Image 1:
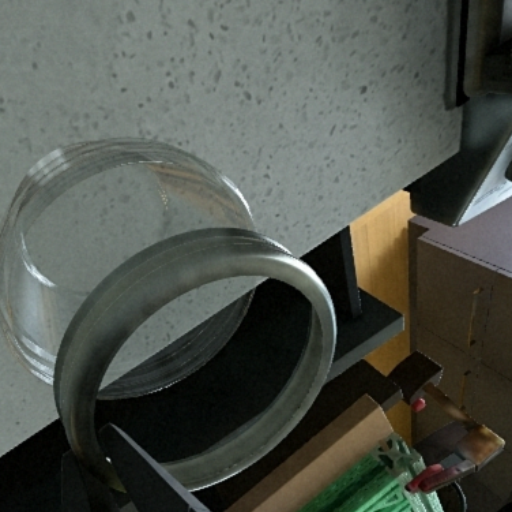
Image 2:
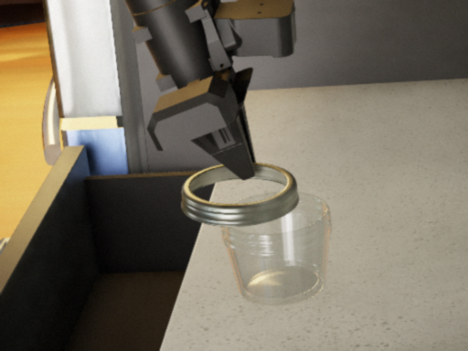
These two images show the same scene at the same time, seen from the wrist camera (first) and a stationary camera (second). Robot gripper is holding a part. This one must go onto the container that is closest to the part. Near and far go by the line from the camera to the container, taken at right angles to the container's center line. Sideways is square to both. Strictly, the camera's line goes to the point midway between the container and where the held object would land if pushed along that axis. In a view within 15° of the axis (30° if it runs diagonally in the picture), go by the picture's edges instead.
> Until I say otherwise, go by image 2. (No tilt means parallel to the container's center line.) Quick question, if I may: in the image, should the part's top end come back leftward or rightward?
It should come back 2.1° leftward.
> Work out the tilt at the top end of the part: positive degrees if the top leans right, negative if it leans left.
+2.1°
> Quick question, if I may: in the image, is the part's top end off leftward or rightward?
It is off 2.1° rightward.
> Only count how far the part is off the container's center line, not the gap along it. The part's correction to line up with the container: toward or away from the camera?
Toward
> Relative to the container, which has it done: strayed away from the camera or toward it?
away
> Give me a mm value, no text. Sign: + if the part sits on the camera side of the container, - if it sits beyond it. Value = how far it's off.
-1
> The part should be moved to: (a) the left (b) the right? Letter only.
b
